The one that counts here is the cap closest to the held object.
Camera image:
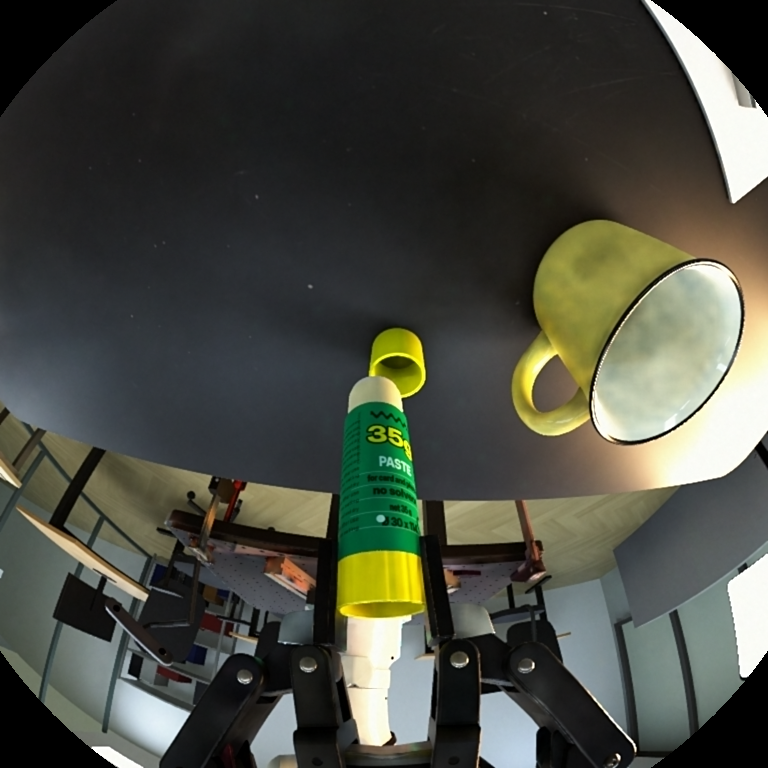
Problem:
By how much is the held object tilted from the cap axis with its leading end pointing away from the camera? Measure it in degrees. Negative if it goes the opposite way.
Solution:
1
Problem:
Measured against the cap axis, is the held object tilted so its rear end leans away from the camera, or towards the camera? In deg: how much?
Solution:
towards, 1°
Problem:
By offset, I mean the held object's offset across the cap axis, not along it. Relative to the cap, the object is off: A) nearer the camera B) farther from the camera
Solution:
B
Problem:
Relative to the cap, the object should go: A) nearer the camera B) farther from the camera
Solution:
A
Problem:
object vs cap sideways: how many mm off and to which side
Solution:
11.7 mm, left
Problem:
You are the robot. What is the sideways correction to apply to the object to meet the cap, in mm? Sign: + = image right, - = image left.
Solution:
+11.7 mm
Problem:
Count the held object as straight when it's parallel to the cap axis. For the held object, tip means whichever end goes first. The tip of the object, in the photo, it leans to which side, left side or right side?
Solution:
left
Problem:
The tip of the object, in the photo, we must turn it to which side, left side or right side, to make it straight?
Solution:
right
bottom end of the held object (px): (374, 393)
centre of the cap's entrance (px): (397, 376)
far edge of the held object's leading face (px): (374, 411)
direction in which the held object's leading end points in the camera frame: [-0.04, -0.61, 0.79]
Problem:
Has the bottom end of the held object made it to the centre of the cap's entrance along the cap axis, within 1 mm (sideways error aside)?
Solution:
no
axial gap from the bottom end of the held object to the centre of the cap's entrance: 0.0088 m
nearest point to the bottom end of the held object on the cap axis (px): (397, 386)
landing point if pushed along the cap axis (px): (375, 383)
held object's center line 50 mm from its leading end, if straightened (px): (368, 469)
